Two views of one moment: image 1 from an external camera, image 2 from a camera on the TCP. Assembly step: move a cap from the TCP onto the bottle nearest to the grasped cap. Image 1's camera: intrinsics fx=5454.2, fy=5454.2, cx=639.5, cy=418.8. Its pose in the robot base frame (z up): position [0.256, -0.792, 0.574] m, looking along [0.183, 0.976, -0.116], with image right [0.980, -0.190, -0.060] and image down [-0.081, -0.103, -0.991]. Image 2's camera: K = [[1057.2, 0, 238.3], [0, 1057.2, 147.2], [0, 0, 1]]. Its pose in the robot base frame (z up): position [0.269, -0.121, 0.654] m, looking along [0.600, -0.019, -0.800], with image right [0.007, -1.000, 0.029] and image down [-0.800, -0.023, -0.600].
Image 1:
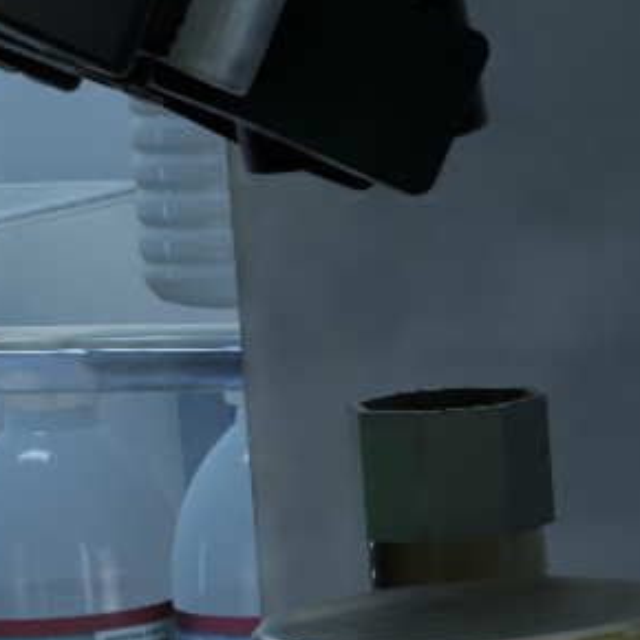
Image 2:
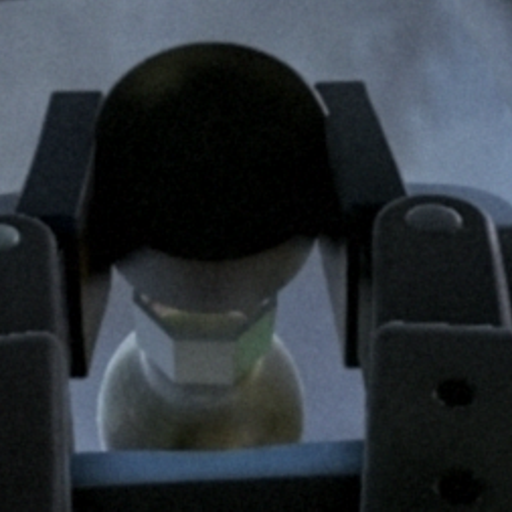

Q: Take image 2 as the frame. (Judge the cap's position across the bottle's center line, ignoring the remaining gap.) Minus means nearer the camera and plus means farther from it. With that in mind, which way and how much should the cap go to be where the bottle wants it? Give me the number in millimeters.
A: +8 mm

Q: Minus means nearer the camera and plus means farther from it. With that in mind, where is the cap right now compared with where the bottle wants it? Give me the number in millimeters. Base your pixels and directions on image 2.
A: -8 mm

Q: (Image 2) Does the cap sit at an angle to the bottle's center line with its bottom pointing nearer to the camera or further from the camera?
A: further

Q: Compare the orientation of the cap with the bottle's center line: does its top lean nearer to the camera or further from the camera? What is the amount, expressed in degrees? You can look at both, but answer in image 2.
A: nearer, 7°

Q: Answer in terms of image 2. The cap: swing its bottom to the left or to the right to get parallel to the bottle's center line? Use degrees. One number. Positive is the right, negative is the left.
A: 0
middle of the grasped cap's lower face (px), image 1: (367, 149)
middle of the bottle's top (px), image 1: (445, 398)
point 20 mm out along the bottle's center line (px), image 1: (435, 239)
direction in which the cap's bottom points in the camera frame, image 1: [0.18, 0.97, 0.14]
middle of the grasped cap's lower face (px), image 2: (209, 210)
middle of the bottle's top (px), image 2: (205, 276)
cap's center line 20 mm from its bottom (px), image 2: (210, 138)
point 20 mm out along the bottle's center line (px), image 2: (206, 210)
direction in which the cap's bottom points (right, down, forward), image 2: [-0.03, 0.49, 0.87]
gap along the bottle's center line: 32 mm
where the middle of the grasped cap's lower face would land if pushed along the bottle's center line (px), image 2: (208, 318)
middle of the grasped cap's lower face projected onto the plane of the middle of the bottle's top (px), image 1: (384, 403)

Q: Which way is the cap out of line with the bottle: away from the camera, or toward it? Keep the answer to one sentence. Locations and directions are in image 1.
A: It is out of line toward the camera.

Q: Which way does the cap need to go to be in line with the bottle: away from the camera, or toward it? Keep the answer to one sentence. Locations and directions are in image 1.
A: It needs to go away from the camera.

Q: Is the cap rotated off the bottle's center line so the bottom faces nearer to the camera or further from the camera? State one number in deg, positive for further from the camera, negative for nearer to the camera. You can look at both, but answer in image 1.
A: +1

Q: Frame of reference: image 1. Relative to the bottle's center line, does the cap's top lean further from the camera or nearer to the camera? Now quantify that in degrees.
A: nearer, 1°
